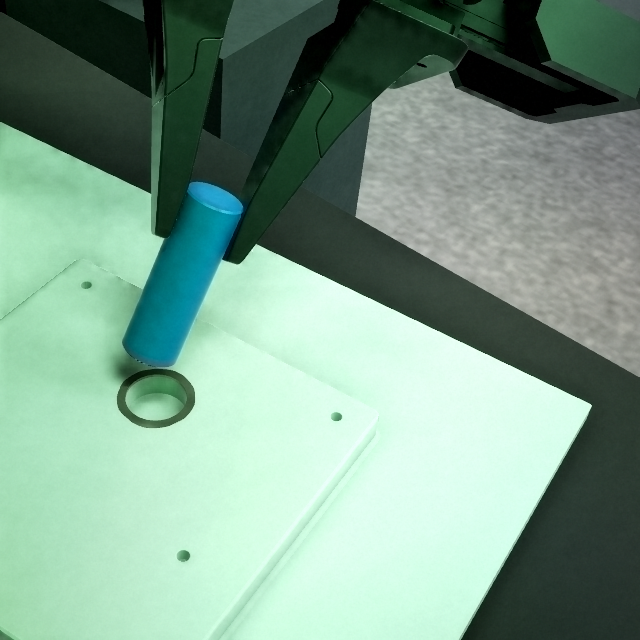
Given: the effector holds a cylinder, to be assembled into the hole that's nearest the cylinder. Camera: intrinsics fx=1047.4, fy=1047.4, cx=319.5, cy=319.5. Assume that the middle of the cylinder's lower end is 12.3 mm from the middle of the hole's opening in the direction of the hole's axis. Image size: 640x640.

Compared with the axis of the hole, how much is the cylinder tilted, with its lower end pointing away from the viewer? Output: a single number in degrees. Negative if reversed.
-15
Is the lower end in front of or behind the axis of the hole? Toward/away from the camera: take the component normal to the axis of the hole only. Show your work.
Lower end at (149, 351), hole at (156, 397)
Gap along the axis ≈ 12.3 mm
Pushed straight in, it lands at (150, 381)
Its miss has a component of 15.8 px away from the viewer
Scale that way ≈ 2.65 px/mm
Offset = 15.8 / 2.65 = 6.0 mm
Answer: Behind
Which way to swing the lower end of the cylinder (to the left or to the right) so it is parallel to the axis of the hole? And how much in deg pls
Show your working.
Lower end at (149, 351)
30 mm back along its center line: (188, 260)
If it were straight, that would be at (146, 270)
The difference has a component of 42.4 px to the right
At about 3.88 px/mm, that's 42.4 / 3.88 = 10.9 mm
Its tail end leans asin(10.9 / 30) = 21° that way, so its lower end points to the left
Answer: 21° right
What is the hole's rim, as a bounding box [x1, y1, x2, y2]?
[125, 374, 186, 420]
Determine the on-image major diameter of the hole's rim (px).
62
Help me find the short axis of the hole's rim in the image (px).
46
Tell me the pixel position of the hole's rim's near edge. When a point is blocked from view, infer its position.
(157, 420)
